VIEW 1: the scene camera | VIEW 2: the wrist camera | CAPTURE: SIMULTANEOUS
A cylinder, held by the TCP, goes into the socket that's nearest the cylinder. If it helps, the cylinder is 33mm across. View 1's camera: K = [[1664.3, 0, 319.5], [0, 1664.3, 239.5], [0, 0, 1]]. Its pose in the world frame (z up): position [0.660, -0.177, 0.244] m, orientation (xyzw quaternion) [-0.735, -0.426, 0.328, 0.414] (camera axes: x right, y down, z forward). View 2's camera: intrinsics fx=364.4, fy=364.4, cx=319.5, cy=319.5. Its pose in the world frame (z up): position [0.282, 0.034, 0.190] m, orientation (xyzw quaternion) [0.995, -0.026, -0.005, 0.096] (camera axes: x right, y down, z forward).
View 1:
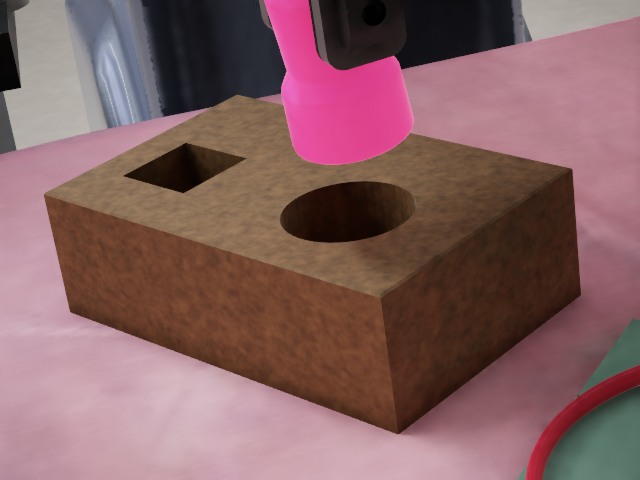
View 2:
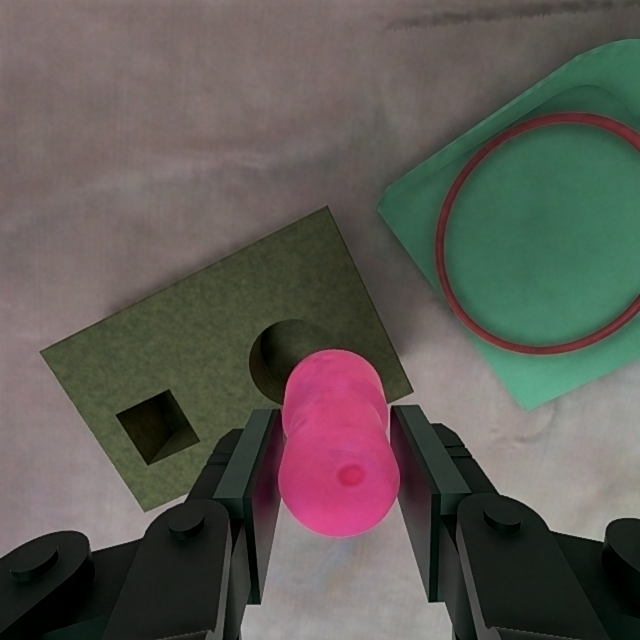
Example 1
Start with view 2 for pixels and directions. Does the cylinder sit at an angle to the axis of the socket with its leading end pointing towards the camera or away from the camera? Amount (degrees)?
6° towards

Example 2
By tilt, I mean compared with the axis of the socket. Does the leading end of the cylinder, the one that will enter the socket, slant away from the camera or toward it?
toward
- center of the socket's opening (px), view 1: (347, 210)
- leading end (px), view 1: (354, 138)
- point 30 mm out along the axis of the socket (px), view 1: (334, 113)
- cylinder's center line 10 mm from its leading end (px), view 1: (346, 104)
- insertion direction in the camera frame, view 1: [0.13, 0.89, 0.44]
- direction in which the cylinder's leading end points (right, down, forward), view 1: [0.22, 0.86, 0.47]
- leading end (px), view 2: (333, 391)
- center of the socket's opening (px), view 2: (294, 364)
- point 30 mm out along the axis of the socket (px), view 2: (288, 391)
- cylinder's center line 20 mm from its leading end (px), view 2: (335, 424)
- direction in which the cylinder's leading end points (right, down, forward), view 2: [0.01, -0.29, 0.96]
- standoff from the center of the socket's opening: 28.1 mm
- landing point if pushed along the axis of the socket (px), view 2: (331, 366)
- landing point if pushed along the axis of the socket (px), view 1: (366, 231)

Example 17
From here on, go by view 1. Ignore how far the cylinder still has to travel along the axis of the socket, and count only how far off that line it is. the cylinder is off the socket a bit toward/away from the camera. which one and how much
toward, 14.9 mm
